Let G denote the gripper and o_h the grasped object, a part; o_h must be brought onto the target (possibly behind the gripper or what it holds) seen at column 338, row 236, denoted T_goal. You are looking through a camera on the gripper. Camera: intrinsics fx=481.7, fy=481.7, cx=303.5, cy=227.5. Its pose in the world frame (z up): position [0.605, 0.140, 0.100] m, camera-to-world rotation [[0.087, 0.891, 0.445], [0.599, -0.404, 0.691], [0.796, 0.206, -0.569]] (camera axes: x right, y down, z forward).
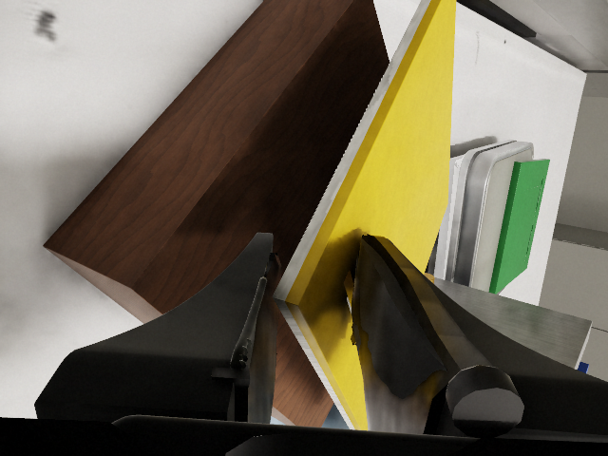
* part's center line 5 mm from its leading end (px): (404, 231)
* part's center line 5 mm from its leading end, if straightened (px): (403, 230)
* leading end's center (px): (390, 227)
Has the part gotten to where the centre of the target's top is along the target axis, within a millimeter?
no
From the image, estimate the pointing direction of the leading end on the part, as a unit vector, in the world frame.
[-0.10, -0.17, -0.98]
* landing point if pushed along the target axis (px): (335, 215)
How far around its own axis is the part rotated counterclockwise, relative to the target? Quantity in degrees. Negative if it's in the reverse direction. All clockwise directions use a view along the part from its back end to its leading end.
0
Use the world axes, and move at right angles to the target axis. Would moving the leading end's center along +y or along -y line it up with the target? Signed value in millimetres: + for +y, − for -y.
1.3
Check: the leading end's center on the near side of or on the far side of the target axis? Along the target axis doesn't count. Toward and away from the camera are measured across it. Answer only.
near side
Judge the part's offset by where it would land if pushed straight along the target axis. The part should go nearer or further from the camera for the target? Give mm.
Further, 6.1 mm.
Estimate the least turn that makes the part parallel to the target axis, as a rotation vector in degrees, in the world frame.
[10, -6, 0]
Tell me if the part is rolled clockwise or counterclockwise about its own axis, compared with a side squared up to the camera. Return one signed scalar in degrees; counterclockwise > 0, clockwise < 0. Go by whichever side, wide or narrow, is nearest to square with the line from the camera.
-32
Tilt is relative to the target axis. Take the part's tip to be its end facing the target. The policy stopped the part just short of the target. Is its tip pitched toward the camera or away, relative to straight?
Its tip is pitched toward the camera.
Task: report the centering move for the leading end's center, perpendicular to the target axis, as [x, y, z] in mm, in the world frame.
[9.6, 1.3, 0.0]
